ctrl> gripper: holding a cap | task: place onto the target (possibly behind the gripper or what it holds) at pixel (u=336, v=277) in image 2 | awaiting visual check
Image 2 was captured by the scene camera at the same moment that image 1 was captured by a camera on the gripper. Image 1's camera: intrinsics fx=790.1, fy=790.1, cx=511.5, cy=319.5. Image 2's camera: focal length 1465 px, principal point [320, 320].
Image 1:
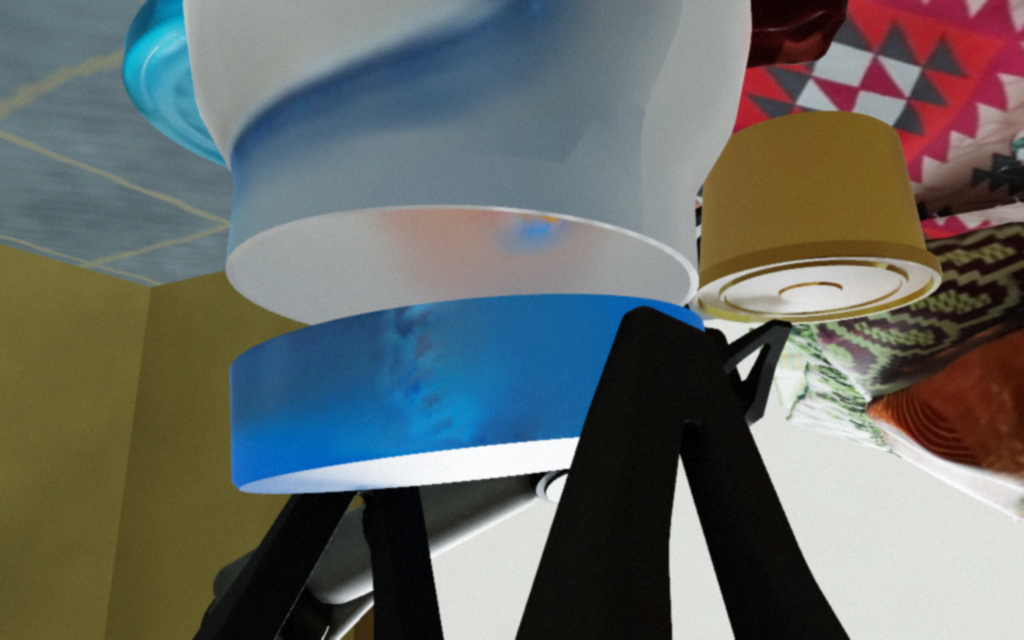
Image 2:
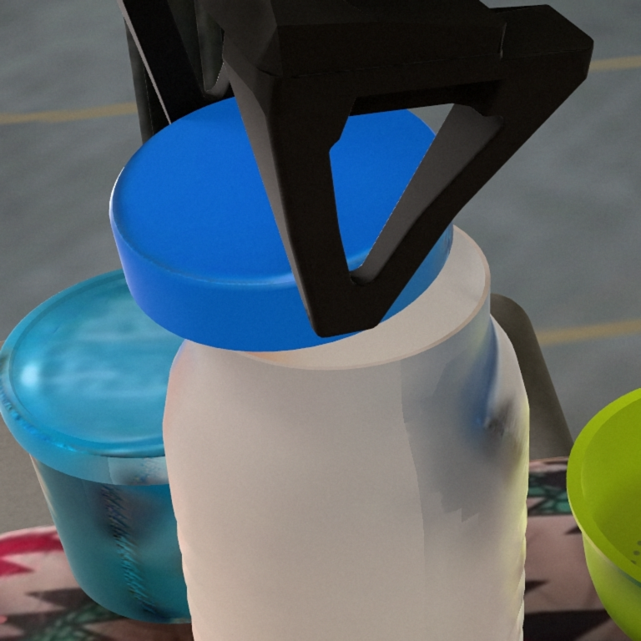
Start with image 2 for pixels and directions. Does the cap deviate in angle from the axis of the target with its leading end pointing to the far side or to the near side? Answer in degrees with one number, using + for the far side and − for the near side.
+6

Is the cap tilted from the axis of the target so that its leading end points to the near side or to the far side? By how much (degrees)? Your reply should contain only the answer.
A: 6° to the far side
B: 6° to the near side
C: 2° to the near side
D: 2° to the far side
A

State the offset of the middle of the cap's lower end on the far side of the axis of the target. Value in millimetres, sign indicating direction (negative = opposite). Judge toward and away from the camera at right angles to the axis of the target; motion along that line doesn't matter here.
+5.5

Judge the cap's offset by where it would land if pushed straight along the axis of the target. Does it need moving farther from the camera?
No.

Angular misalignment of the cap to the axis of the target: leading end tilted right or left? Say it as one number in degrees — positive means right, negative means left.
+4

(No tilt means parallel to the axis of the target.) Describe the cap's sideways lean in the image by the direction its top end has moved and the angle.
Left, 4°

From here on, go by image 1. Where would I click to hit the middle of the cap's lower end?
[471, 360]

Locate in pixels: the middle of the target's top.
[465, 294]

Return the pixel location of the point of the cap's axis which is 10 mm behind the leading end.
[477, 419]

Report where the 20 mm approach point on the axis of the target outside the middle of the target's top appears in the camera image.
[462, 421]

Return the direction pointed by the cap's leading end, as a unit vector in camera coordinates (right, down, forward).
[-0.11, -0.96, 0.24]

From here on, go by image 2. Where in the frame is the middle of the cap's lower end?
[287, 239]

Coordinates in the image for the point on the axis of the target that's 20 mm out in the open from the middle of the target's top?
[332, 204]

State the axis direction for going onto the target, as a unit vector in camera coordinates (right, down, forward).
[0.06, 0.82, 0.58]

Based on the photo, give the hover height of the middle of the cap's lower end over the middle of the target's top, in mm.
8.1

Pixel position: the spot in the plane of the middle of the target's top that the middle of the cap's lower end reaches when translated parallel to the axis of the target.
[290, 268]

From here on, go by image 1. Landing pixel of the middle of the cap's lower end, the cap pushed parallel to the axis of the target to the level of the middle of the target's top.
[472, 314]

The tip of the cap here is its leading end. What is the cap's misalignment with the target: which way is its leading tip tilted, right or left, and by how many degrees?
Left, 7 degrees

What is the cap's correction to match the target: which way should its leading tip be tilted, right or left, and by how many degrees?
Right, 7 degrees
